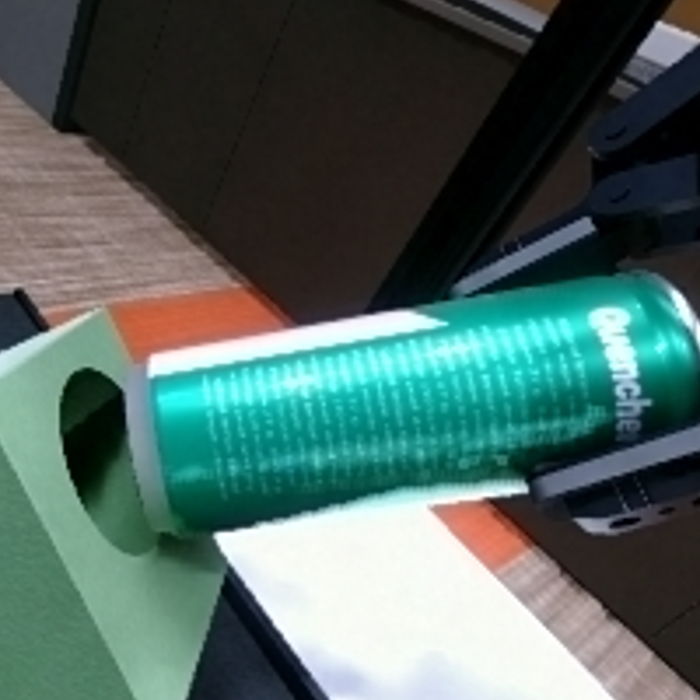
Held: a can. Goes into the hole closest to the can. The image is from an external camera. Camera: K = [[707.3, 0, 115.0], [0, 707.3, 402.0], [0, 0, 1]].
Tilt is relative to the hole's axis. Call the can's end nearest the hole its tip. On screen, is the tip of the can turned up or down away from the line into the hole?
up
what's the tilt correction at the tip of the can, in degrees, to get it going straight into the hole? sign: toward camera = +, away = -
-17°
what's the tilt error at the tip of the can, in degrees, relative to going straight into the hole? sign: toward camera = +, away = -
+17°
